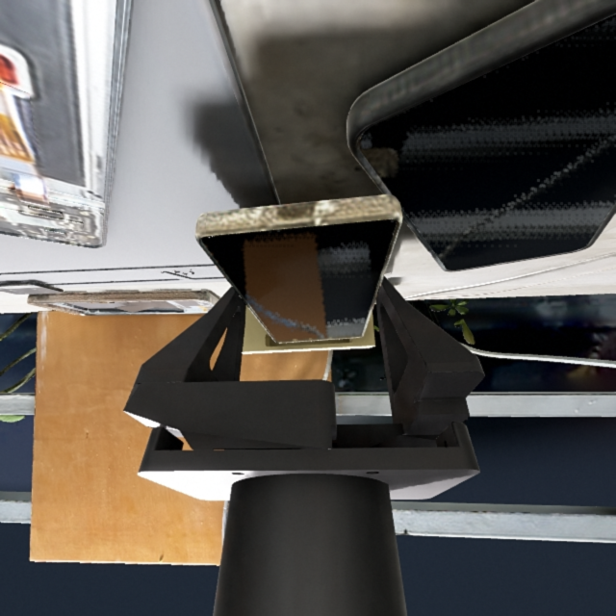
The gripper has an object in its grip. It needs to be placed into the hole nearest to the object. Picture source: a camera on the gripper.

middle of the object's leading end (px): [318, 335]
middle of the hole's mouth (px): [308, 337]
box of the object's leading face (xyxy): [277, 326, 361, 343]
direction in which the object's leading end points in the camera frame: [0.08, 0.34, 0.94]
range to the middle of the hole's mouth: 27.6 cm
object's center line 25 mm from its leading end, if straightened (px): [318, 332]
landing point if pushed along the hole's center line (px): [318, 335]
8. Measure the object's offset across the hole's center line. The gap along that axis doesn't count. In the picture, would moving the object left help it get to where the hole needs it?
Yes
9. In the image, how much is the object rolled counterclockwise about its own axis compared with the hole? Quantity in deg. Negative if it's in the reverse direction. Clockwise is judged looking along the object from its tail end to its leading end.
+1
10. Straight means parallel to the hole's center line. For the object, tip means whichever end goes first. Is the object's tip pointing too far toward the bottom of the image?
Yes
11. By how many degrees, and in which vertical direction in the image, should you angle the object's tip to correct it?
10° up
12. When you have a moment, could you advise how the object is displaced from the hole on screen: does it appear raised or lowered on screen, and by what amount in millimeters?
Raised, 1.8 mm
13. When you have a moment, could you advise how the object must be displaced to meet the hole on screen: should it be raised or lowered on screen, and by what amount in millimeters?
Lowered, 1.8 mm
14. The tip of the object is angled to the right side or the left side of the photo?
It is angled to the right side.
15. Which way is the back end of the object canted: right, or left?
It's canted left.
